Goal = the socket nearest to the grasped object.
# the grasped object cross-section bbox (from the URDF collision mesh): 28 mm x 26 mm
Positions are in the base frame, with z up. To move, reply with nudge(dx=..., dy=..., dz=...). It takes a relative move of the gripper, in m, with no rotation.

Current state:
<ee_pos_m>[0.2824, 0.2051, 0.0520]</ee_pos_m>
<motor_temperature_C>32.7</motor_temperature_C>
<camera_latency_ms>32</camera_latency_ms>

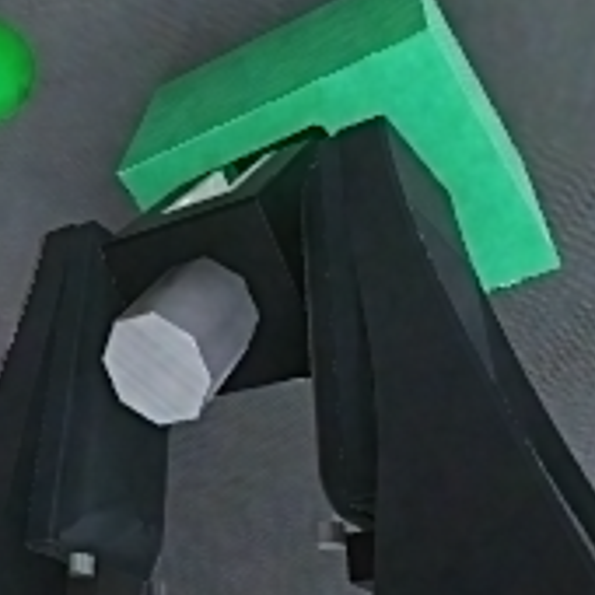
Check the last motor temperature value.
32.7 C
